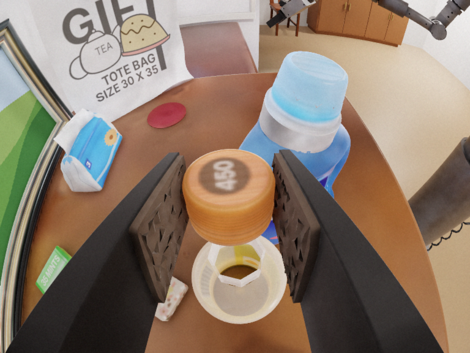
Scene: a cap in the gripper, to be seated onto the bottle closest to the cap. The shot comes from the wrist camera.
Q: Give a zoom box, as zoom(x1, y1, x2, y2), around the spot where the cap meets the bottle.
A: zoom(130, 140, 320, 330)
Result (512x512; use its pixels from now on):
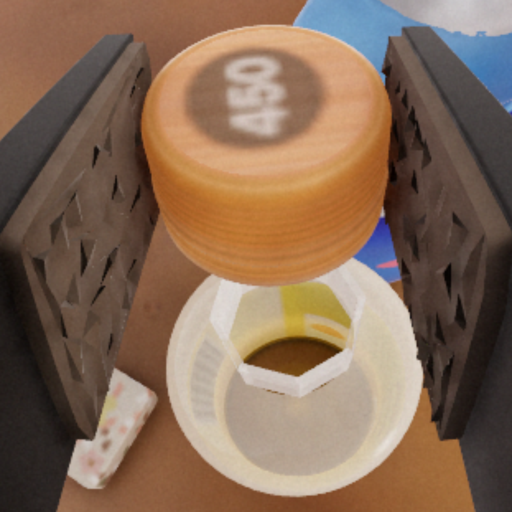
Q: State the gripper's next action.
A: Tilt the cap's top 11 degrees toward the camera, pivoting on its bottom. Shift the cap 11.3 mm toward the camera. Then slide it straight on.
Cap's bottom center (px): (271, 190)
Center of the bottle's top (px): (288, 309)
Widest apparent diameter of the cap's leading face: 222 px
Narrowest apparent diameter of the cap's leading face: 175 px
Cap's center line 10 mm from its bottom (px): (267, 143)
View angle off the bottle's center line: 16 degrees
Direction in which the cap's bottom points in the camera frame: [0.04, 0.73, 0.68]
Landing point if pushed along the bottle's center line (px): (278, 247)
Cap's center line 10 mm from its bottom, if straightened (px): (267, 155)
